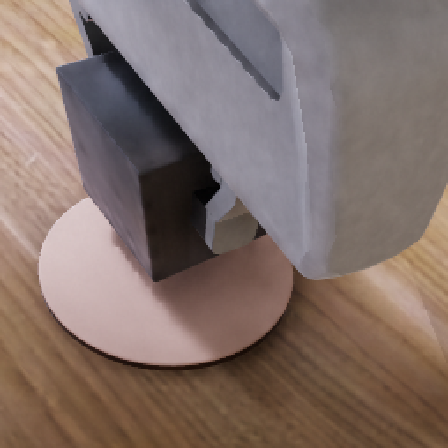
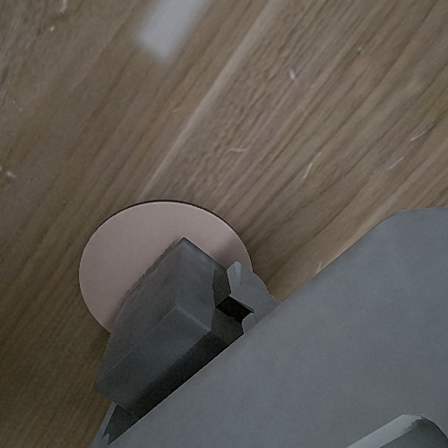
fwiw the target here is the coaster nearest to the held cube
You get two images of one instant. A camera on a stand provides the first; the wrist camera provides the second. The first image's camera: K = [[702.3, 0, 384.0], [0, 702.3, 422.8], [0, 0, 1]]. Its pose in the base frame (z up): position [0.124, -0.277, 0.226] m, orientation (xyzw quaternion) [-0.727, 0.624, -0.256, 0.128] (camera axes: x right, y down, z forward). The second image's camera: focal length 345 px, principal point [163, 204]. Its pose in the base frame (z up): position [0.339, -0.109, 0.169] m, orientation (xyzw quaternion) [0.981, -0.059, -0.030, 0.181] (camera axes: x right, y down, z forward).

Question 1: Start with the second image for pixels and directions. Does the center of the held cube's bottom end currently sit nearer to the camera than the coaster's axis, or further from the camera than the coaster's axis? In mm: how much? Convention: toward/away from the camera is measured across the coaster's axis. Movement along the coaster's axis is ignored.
0.2 mm nearer

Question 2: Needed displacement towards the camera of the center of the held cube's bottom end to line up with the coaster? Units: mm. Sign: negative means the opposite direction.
-0.2

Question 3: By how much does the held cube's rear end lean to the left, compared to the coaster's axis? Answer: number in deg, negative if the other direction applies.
4

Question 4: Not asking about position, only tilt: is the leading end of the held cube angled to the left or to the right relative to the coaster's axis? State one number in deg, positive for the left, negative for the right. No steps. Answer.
-4

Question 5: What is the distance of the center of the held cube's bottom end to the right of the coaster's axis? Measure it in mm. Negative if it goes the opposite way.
14.7

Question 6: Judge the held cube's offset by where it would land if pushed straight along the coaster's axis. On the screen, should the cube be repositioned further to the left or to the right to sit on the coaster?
It should be repositioned further to the left.
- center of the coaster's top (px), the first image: [171, 264]
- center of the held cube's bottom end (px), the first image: [182, 210]
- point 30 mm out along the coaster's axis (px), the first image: [168, 207]
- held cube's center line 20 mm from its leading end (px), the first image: [179, 171]
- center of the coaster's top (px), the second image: [165, 283]
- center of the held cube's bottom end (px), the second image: [192, 301]
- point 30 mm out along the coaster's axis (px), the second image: [163, 319]
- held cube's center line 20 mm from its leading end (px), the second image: [191, 328]
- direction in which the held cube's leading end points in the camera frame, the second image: [0.10, -0.36, 0.93]
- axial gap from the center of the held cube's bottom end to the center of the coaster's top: 16.1 mm
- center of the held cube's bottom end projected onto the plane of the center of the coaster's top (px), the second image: [191, 283]
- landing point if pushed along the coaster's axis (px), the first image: [183, 239]

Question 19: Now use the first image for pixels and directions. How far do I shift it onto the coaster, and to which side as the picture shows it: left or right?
5.2 mm to the left

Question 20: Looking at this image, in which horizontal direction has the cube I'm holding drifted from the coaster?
To the right.
